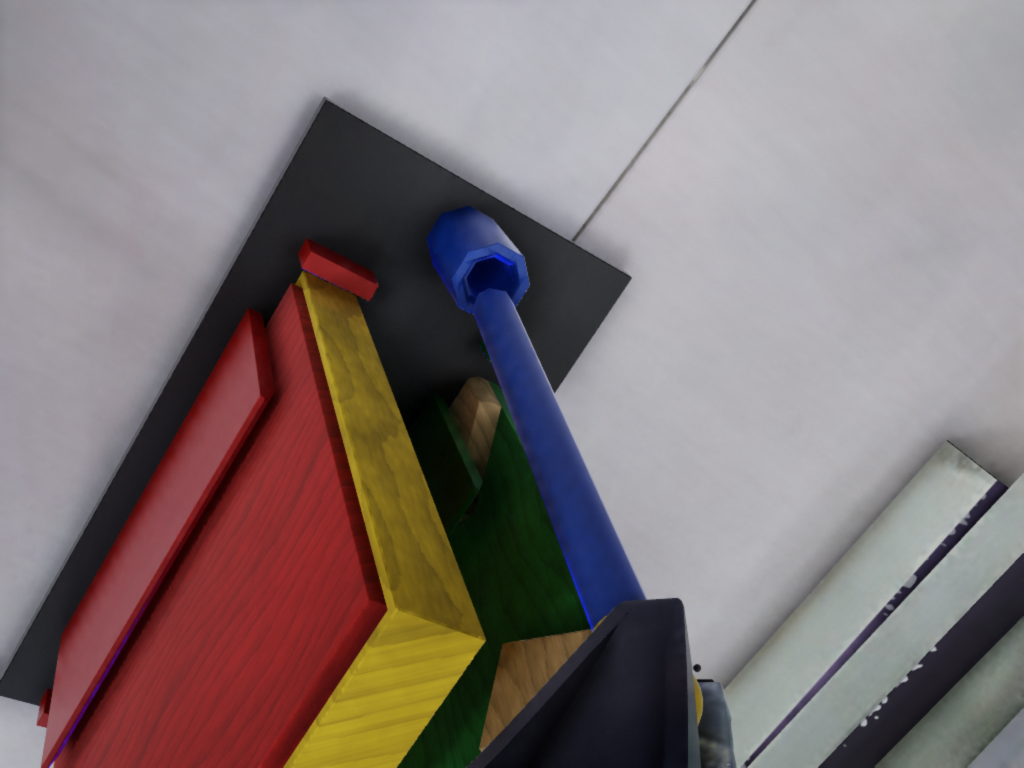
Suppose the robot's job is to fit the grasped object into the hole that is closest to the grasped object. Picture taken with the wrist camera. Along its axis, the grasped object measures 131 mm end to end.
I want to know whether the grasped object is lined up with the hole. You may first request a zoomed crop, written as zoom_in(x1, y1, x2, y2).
zoom_in(390, 220, 560, 390)
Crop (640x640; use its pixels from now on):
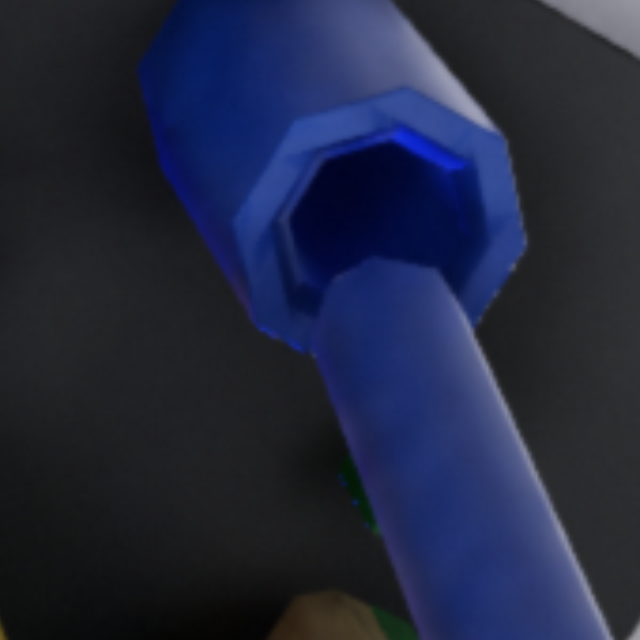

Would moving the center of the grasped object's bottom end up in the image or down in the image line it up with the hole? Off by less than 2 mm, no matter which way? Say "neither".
up

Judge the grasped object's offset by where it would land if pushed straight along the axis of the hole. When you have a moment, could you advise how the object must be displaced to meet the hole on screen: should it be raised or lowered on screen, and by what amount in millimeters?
Raised, 3.2 mm

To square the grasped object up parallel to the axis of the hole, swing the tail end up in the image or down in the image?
up

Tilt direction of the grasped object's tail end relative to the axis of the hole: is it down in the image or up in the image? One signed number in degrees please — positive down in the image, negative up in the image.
4

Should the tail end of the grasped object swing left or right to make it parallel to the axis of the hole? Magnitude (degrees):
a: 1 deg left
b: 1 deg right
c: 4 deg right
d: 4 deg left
c
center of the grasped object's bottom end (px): [379, 307]
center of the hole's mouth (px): [381, 234]
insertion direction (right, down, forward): [-0.26, -0.43, 0.86]
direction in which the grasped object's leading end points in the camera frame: [-0.19, -0.49, 0.85]
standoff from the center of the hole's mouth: 3.9 mm
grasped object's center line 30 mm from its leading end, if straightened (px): [511, 505]
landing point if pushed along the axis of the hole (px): [363, 285]
